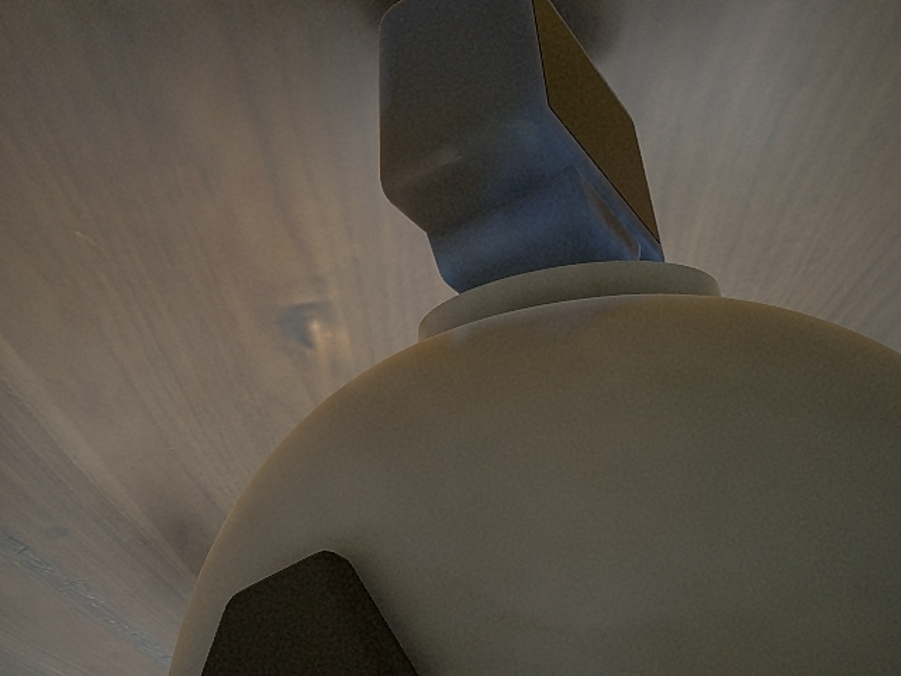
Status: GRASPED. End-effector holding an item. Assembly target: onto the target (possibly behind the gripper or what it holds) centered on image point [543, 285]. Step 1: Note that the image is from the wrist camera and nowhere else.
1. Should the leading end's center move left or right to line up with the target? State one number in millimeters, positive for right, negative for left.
-3.2
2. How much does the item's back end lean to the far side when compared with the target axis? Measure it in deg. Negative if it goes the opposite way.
+15
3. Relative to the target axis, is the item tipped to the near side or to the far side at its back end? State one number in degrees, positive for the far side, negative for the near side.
+15
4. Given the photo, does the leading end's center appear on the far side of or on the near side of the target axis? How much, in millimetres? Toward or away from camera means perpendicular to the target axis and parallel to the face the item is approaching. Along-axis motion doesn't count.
Near side, 0.5 mm
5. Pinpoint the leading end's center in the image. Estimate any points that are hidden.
(566, 317)
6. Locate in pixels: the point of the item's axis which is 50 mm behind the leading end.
(607, 598)
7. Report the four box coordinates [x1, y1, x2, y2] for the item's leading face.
[418, 260, 719, 359]
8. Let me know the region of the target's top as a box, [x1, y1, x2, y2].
[447, 225, 638, 335]
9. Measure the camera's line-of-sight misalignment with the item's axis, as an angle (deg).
73 degrees
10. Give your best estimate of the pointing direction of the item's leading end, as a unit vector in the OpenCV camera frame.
[-0.10, -0.95, 0.29]
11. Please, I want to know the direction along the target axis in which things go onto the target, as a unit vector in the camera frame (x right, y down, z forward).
[-0.07, -0.85, 0.52]
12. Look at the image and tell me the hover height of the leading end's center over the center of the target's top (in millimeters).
8.3 mm
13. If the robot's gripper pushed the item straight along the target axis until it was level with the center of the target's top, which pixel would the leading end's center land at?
(560, 280)
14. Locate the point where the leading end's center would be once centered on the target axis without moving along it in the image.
(549, 321)
